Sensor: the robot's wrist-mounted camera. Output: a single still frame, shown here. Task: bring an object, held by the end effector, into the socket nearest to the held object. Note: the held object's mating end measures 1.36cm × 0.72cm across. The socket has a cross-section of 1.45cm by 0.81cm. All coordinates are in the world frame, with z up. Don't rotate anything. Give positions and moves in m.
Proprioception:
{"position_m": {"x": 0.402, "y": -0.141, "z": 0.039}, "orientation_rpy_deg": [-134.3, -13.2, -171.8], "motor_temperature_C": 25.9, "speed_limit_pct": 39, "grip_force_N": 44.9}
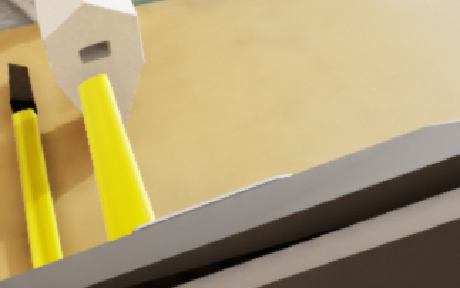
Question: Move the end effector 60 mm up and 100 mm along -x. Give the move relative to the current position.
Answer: {"x": -0.100, "y": 0.000, "z": 0.060}
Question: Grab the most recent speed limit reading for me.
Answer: 39%
